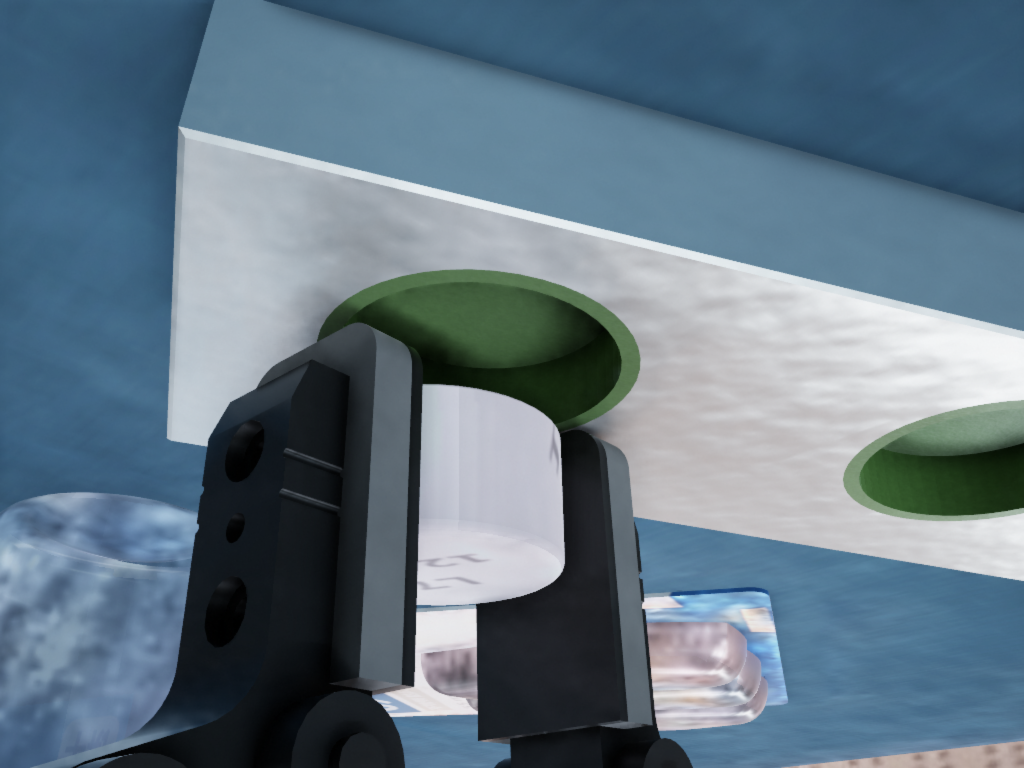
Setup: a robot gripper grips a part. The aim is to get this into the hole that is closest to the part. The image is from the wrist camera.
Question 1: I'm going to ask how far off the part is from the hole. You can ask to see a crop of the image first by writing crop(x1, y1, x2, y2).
crop(210, 208, 770, 768)
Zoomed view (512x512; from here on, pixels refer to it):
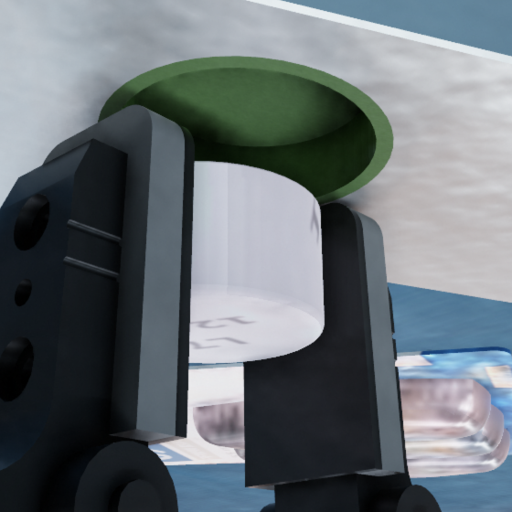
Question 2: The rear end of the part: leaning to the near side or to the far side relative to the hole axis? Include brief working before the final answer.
If it were straight, the part would be seen about 63° from end-on
It's seen about 66° from end-on
Its rear end leans 66 - 63 = 3° to the far side, so its leading end points to the near side
Answer: far side
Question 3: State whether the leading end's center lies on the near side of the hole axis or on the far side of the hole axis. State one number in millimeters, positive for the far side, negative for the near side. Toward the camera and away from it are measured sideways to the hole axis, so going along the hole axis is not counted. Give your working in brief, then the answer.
Leading end at (204, 212), hole at (245, 145)
Gap along the axis ≈ 6.0 mm
Pushed straight in, it lands at (207, 175)
Its miss has a component of 32.7 px to the far side
Scale that way ≈ 3.65 px/mm
Offset = 32.7 / 3.65 = 9.0 mm
Answer: 9.0
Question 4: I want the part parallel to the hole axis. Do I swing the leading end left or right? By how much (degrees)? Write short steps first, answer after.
Leading end at (204, 212)
10 mm back along its center line: (202, 281)
If it were straight, that would be at (198, 279)
The difference has a component of 3.3 px right
At about 7.52 px/mm, that's 3.3 / 7.52 = 0.4 mm
Its rear end leans asin(0.4 / 10) = 2° that way, so its leading end points left
Answer: right, 2°
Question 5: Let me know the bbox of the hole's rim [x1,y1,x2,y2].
[114, 68, 376, 205]
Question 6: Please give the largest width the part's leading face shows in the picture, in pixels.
234 px
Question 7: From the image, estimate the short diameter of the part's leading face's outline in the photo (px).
94 px
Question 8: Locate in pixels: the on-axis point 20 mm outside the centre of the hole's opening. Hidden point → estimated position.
(237, 284)
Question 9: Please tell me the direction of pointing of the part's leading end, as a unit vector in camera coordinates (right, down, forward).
[0.00, -0.89, 0.46]
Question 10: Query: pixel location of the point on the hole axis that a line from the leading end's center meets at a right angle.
(243, 184)
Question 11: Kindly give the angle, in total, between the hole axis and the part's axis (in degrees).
4°
